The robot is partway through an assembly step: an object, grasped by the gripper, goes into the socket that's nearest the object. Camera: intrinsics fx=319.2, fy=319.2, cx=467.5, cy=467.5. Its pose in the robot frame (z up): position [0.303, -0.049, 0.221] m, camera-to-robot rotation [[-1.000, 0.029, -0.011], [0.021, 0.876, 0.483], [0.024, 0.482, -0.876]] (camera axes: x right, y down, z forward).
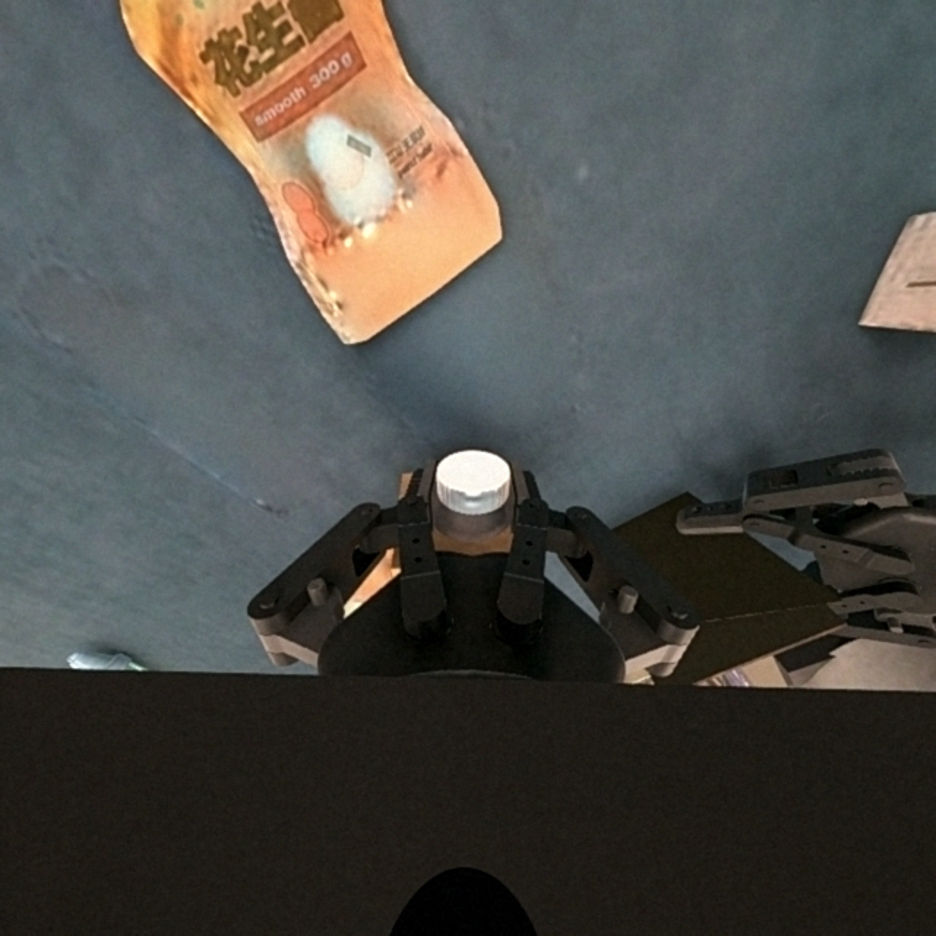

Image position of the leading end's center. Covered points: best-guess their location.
(473, 490)
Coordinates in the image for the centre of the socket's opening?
(471, 506)
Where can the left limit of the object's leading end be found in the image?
(437, 490)
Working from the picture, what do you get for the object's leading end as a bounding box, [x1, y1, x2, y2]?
[437, 469, 508, 514]
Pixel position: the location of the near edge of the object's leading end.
(473, 514)
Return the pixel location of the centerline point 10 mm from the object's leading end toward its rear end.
(473, 475)
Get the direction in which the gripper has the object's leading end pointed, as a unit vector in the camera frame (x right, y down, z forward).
[0.00, 0.82, 0.57]
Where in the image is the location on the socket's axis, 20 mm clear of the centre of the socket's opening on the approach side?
(471, 482)
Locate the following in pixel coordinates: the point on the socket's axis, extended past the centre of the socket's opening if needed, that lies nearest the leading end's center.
(471, 486)
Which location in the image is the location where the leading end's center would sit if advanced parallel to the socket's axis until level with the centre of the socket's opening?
(473, 510)
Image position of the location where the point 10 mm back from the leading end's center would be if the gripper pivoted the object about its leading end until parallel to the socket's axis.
(473, 477)
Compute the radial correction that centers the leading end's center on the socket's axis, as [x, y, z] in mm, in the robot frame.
[1.0, -0.7, -3.0]
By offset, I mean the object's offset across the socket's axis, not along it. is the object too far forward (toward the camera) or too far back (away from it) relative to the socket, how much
too far forward, 3.0 mm
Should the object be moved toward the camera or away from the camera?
away from the camera
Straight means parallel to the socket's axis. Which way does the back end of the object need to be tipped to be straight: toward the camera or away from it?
The back end needs to be tipped toward the camera.
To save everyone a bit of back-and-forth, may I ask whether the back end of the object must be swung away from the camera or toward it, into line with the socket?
Toward
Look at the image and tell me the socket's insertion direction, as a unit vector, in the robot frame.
[0.00, 0.97, -0.24]
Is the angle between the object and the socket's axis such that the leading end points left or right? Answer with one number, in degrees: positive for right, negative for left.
-1.0
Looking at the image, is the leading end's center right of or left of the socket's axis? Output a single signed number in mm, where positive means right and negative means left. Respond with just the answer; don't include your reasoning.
1.1
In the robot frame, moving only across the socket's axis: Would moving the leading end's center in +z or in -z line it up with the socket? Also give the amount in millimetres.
-z, 3.0 mm
